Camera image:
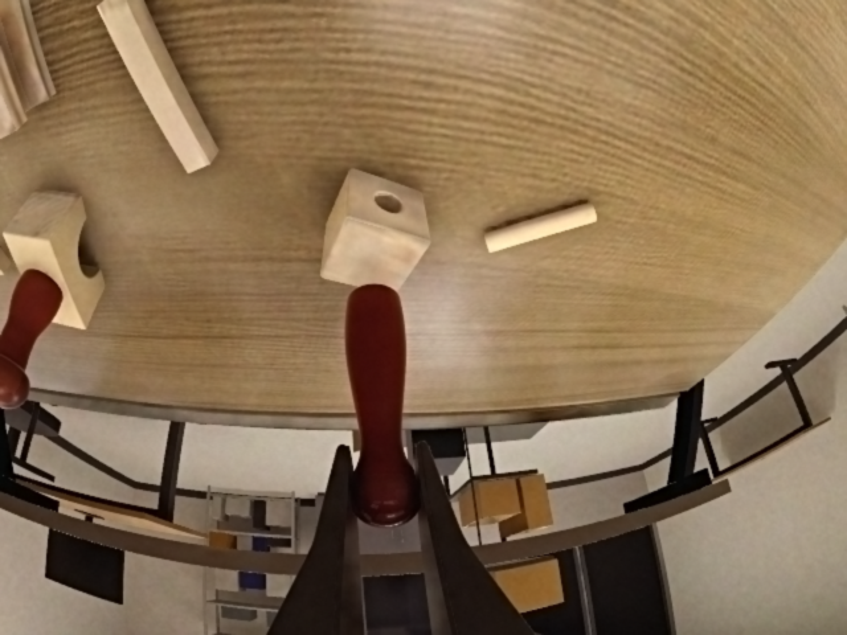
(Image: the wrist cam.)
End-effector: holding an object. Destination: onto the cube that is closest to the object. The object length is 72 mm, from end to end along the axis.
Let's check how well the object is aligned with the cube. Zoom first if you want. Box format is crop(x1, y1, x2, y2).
crop(240, 160, 570, 490)
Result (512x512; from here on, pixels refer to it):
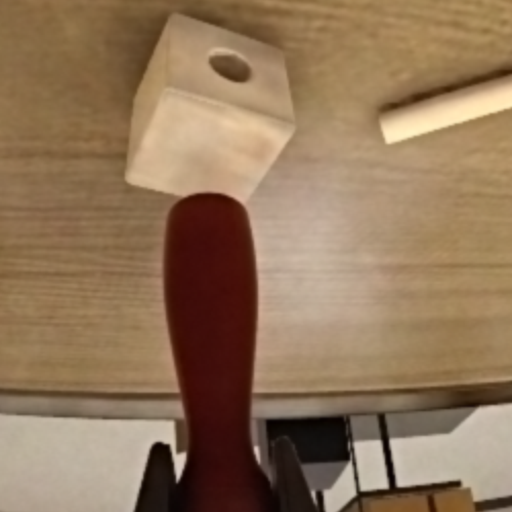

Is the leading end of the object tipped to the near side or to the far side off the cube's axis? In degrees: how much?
far side, 1°

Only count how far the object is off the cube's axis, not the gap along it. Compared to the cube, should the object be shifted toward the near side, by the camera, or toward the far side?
Toward the near side, 7.6 mm.

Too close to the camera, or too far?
Too far.
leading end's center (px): (207, 218)
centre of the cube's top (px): (206, 158)
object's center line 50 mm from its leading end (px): (218, 446)
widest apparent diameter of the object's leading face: 83 px
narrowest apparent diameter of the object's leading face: 54 px
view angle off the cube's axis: 45°
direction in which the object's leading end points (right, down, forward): [-0.10, -0.79, 0.60]
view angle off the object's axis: 50°
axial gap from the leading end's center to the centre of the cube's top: 10.5 mm
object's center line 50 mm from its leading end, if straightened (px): (214, 447)
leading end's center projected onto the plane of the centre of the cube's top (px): (207, 182)
